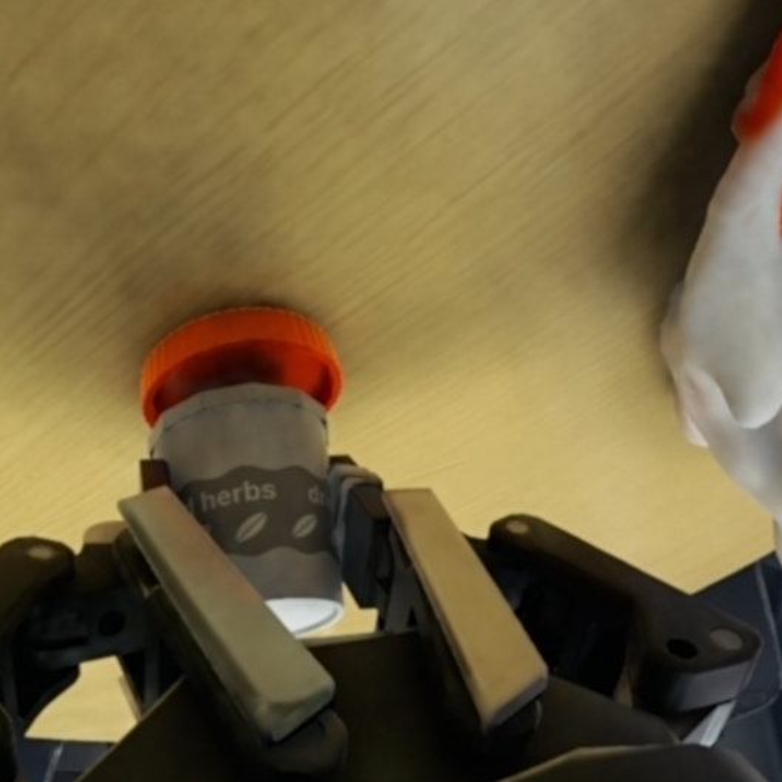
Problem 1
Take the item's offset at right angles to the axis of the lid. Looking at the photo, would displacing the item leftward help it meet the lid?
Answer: No
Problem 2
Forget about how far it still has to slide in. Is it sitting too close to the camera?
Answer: No
